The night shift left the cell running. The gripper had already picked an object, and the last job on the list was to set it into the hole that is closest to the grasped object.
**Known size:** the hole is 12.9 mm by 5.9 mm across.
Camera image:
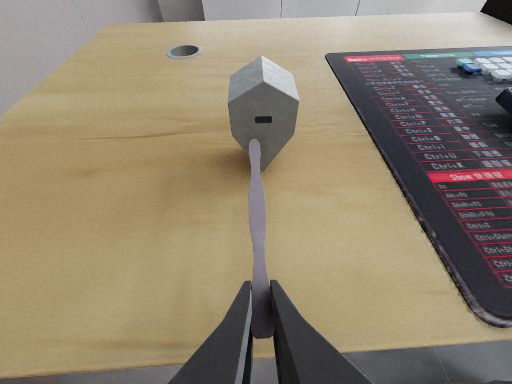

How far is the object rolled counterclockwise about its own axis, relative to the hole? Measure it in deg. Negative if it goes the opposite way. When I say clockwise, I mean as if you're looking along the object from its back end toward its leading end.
1
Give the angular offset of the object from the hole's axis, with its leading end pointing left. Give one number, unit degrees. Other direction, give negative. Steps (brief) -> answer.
Leading end at (253, 138)
50 mm back along its center line: (256, 195)
If it were straight, that would be at (255, 194)
The difference has a component of 0.9 px right
At about 1.72 px/mm, that's 0.9 / 1.72 = 0.5 mm
Its back end leans asin(0.5 / 50) = 1° that way, so its leading end points left
So: 1
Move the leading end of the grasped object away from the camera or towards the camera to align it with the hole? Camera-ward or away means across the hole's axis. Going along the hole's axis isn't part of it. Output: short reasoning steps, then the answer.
Leading end at (253, 138), hole at (263, 119)
Gap along the axis ≈ 16.6 mm
Pushed straight in, it lands at (253, 124)
Its miss has a component of 4.5 px away from the camera
Scale that way ≈ 1.14 px/mm
Offset = 4.5 / 1.14 = 3.9 mm
So: Towards
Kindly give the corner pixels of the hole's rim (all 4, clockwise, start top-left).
(254, 116), (272, 116), (271, 122), (254, 123)
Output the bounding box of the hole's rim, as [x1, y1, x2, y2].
[254, 116, 272, 123]
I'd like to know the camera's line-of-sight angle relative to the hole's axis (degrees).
34
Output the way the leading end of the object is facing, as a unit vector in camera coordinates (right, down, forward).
[-0.04, -0.80, 0.60]
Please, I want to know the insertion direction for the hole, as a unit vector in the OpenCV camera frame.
[-0.02, -0.79, 0.61]
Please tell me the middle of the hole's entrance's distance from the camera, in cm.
17.3 cm
